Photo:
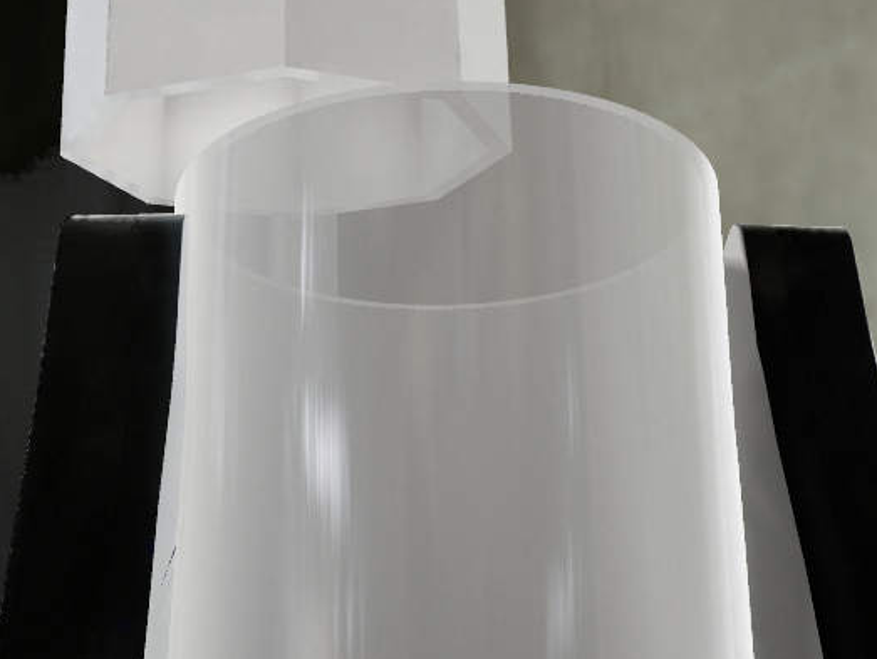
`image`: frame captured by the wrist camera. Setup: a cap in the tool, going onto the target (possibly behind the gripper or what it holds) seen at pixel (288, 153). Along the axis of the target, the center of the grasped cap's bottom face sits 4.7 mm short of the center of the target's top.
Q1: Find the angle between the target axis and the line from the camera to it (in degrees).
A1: 70 degrees

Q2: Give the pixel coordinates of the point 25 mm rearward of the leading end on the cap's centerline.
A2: (456, 596)

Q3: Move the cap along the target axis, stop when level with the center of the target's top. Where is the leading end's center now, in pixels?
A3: (445, 148)

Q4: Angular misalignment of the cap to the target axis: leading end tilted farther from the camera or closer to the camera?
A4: farther

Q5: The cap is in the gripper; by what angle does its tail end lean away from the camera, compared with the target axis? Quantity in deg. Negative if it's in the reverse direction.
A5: -7

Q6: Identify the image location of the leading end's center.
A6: (447, 214)

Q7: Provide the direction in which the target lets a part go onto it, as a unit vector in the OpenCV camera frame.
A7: [-0.04, -0.95, 0.31]

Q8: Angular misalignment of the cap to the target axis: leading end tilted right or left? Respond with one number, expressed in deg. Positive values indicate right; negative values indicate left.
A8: 1

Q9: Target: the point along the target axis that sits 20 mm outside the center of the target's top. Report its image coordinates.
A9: (289, 451)

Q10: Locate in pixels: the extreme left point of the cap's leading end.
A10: (177, 214)
